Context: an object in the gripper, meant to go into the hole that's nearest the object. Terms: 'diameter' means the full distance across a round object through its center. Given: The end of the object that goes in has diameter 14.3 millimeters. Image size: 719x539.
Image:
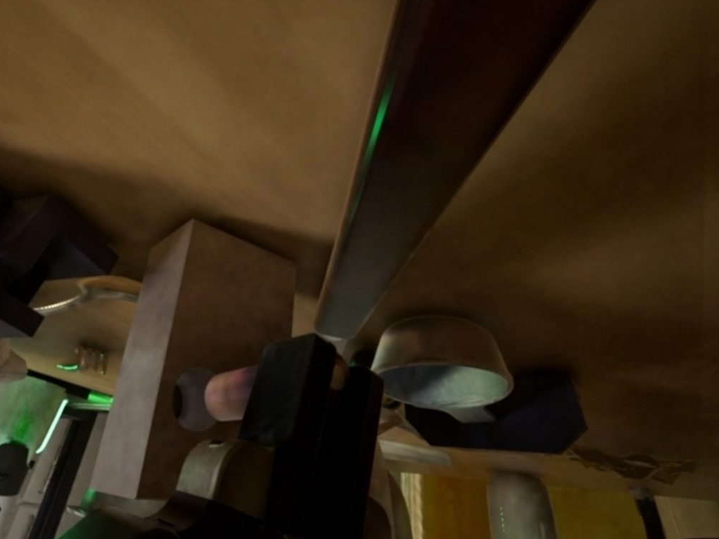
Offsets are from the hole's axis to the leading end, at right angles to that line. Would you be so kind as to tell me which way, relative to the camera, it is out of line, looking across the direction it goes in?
Away from the camera

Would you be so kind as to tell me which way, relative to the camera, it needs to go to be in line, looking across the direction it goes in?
Toward the camera
